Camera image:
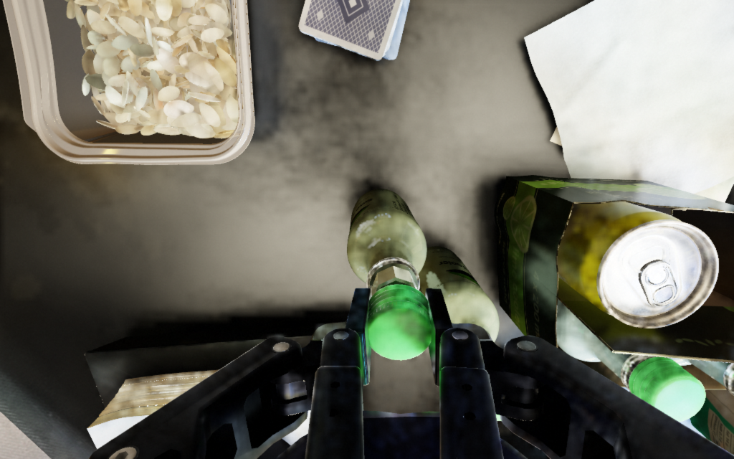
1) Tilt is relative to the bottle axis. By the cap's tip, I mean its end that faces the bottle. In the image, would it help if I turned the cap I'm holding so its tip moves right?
No

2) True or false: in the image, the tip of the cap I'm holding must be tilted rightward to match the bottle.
False

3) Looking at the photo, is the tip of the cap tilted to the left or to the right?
To the right.

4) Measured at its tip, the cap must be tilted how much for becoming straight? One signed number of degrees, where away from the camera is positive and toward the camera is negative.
+9°

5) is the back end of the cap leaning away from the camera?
yes

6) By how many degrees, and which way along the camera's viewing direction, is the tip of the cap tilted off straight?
9° toward the camera
